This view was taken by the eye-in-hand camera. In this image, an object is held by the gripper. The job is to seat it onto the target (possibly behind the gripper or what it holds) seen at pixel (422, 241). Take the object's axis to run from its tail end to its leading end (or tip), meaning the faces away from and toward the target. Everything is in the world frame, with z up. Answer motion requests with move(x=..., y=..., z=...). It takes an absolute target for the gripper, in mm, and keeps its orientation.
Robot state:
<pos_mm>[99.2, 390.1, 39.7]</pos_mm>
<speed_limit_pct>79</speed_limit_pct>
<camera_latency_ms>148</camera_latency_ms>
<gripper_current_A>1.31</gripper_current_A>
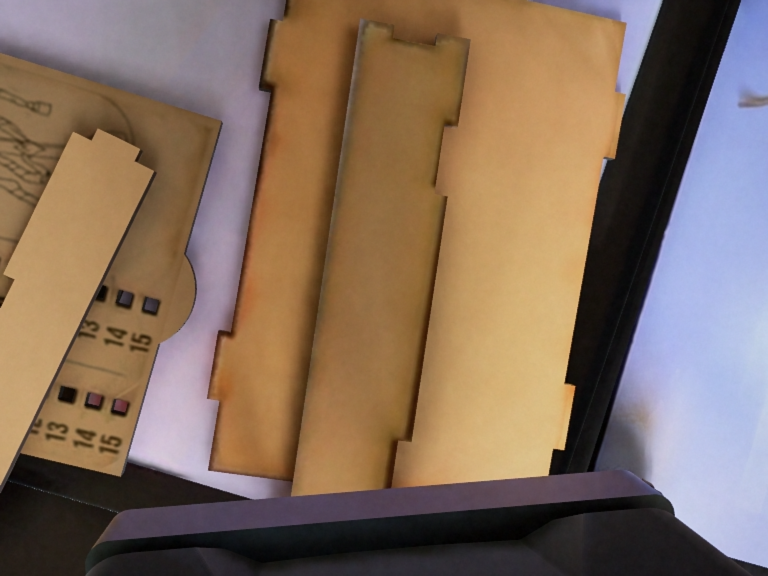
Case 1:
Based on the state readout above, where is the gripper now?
[99.2, 390.1, 39.7]
